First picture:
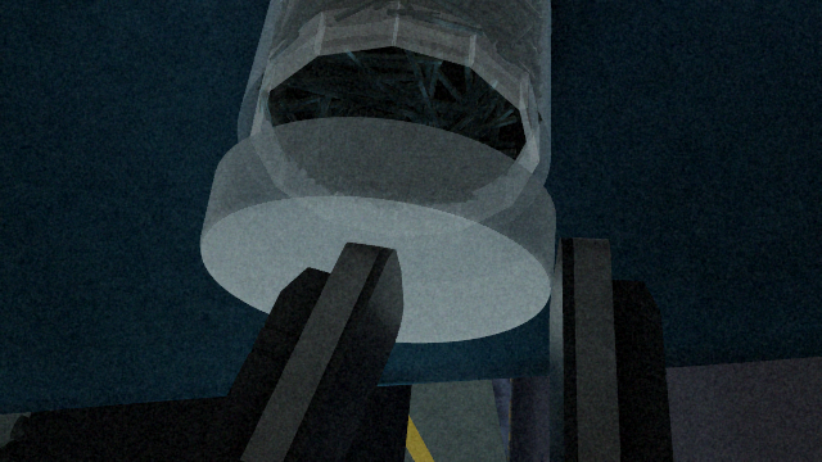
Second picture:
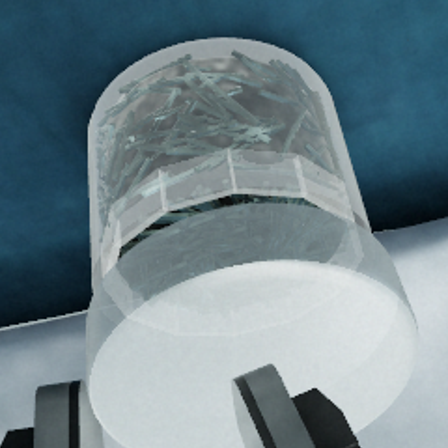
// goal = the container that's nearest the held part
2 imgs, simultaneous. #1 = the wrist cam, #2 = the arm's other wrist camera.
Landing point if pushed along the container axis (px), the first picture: (391, 157)
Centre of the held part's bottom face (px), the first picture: (384, 212)
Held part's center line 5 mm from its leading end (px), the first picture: (380, 240)
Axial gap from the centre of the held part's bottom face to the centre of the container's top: 11.8 mm
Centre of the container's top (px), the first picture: (393, 150)
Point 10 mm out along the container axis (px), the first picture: (387, 196)
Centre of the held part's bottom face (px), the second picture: (246, 321)
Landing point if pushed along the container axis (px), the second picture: (237, 265)
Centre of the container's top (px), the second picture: (235, 271)
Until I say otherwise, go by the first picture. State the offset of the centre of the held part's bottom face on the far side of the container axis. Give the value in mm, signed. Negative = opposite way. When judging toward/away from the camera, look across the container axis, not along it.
1.9
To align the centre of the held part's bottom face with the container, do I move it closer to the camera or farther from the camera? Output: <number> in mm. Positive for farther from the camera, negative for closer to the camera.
-1.9
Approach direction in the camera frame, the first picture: [0.09, -0.79, 0.60]
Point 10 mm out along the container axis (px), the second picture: (242, 318)
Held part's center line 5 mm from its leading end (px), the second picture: (250, 344)
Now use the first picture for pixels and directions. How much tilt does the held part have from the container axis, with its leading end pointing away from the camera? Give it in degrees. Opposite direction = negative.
-11
